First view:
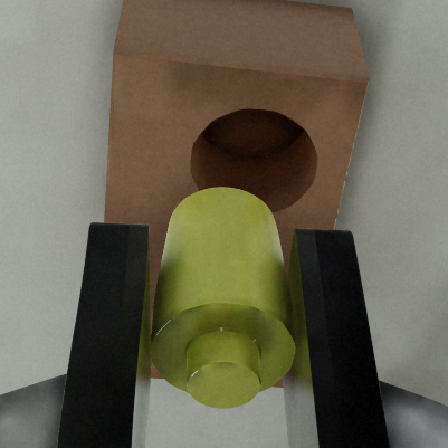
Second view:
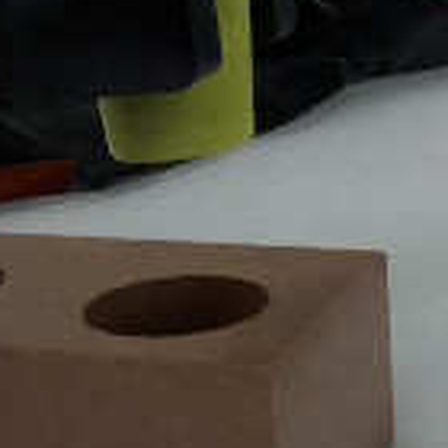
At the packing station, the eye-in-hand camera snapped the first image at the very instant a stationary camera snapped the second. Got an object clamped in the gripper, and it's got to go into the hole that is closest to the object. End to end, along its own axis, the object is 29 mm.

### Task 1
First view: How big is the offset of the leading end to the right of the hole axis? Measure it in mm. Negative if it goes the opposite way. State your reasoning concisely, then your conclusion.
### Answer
Leading end at (222, 227), hole at (253, 164)
Gap along the axis ≈ 16.4 mm
Pushed straight in, it lands at (222, 162)
Its miss has a component of 31.5 px to the left
Scale that way ≈ 6.38 px/mm
Offset = 31.5 / 6.38 = 4.9 mm
Final answer: -4.9
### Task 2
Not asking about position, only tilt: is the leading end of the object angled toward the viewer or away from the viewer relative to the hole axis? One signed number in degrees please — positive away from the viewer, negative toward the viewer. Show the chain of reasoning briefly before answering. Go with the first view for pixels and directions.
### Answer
If it were straight, the object would be seen about 38° from end-on
It's seen about 41° from end-on
Its back end leans 41 - 38 = 3° away from the viewer, so its leading end points toward the viewer
Final answer: -3
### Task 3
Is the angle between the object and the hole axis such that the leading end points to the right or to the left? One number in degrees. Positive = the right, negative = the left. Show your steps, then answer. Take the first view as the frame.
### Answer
Leading end at (222, 227)
20 mm back along its center line: (223, 331)
If it were straight, that would be at (222, 324)
The difference has a component of 0.7 px to the right
At about 7.92 px/mm, that's 0.7 / 7.92 = 0.1 mm
Its back end leans asin(0.1 / 20) = 0° that way
Final answer: 0
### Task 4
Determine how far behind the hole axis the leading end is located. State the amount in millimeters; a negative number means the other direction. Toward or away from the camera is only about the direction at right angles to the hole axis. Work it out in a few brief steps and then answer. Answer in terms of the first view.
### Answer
The first view: leading end at (222, 227), hole at (253, 164)
The second view: leading end at (182, 146), hole at (176, 304)
Let g be the gap along the axis, d the offset away from the first view's camera, and s the offset to the right in the first view
s ≈ -4.9 mm
In the first view it looks 8.8 mm out along the axis: 0.56 g + 0.83 d + 0.02 s = 8.8
In the second view it looks 17.0 mm out along the axis: 0.95 g + 0.1 d - 0.3 s = 17.0
Solving: g = 16.4 mm, d = -0.3 mm
Final answer: -0.3
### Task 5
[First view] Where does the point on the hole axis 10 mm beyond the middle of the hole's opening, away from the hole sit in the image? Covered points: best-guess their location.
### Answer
(255, 202)
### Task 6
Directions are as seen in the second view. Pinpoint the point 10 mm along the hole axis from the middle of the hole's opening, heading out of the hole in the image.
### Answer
(169, 215)
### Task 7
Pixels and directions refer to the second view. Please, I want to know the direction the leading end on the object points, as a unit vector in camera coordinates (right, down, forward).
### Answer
[0.10, 0.97, 0.21]
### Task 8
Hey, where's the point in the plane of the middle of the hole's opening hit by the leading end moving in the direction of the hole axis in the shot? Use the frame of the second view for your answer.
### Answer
(193, 289)
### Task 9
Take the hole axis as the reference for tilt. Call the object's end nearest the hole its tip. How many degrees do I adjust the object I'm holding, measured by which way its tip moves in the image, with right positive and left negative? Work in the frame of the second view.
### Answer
-3°
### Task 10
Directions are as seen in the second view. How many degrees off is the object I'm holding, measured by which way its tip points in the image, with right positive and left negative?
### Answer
3°
